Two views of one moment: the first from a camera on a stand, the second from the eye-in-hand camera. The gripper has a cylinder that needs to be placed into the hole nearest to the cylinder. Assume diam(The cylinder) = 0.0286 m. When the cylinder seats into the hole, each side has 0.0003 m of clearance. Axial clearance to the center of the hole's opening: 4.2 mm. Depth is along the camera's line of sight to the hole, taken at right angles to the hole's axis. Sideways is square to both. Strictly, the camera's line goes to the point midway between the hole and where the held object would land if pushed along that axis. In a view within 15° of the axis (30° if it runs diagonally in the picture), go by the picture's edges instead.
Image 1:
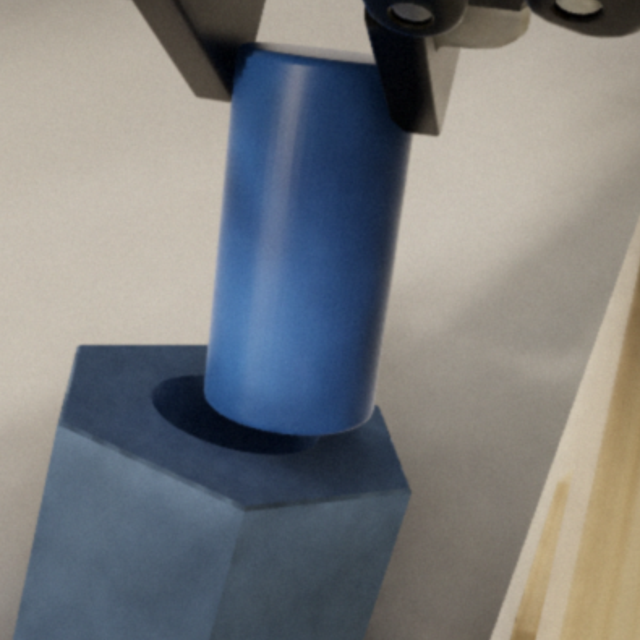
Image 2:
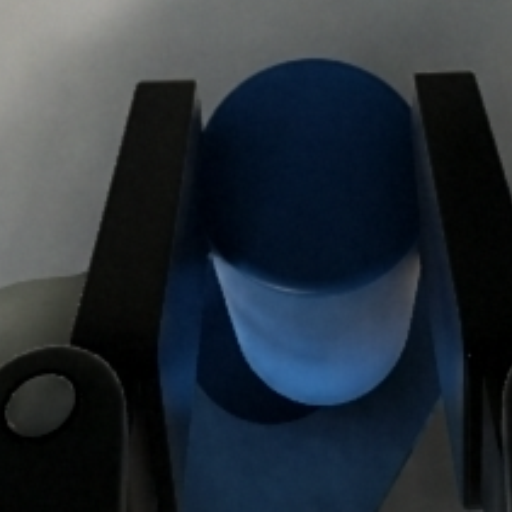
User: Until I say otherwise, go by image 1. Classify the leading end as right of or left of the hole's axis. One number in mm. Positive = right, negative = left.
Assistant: 8.0

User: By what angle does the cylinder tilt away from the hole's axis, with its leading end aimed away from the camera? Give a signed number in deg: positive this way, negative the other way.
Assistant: -1

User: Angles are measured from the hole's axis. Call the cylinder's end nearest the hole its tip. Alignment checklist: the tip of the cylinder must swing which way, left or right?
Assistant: left

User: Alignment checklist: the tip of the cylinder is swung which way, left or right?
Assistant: right

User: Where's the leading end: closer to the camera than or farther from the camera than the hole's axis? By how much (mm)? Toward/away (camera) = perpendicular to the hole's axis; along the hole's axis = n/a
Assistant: 0.6 mm closer

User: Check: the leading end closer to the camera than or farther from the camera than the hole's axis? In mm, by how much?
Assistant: 0.6 mm closer
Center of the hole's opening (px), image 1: x=236, y=412
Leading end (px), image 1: x=288, y=404
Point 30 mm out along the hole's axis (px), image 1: x=280, y=246
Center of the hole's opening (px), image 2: x=270, y=320
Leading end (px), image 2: x=321, y=305
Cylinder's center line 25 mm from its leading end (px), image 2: x=318, y=255
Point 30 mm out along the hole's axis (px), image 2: x=289, y=258
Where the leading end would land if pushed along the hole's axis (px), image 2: x=318, y=313
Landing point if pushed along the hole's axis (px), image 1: x=282, y=426
